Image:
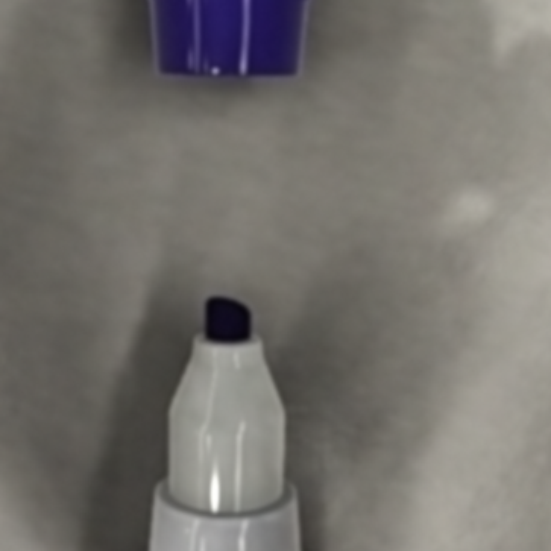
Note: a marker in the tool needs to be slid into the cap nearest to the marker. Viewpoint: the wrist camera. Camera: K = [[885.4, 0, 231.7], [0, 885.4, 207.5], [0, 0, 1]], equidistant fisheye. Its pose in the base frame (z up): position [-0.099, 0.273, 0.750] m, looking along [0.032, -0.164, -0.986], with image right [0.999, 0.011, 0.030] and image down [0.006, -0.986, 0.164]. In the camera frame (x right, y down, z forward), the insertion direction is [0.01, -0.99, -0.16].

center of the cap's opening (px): (228, 75)
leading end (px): (224, 294)
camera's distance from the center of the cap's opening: 9.0 cm
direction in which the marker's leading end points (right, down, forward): [0.01, -1.00, -0.09]
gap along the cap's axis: 22 mm
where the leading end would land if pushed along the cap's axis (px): (226, 75)
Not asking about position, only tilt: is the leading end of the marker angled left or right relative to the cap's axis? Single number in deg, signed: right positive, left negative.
0
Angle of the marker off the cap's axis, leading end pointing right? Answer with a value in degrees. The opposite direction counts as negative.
0
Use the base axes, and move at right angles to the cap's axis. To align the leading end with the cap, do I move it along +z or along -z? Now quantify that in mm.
Unclear from this view: probably between 8 mm -z and 14 mm +z. I'd look again from closer, or from another side.
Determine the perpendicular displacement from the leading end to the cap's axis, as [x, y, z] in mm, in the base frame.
[0.2, 0.0, -3.2]
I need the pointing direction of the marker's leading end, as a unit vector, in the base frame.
[0.01, 1.00, -0.08]
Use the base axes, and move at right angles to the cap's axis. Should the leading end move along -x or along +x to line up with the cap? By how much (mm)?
0 mm
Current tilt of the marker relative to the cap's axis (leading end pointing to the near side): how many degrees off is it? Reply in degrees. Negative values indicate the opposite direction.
-4
